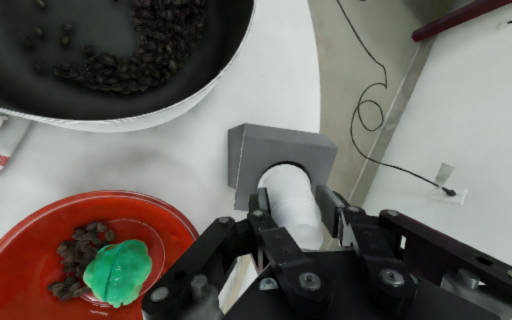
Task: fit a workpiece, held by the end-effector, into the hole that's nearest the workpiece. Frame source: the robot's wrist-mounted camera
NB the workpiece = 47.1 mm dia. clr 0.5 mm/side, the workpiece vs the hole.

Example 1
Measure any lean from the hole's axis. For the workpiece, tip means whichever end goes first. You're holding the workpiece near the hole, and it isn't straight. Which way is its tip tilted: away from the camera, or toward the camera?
away
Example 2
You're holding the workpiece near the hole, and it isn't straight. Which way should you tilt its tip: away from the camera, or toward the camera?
toward
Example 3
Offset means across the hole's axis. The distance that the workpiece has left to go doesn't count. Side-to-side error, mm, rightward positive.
-2 mm
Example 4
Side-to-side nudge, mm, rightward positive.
2 mm
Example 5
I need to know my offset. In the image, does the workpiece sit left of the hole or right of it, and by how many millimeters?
Left of it, 2 mm
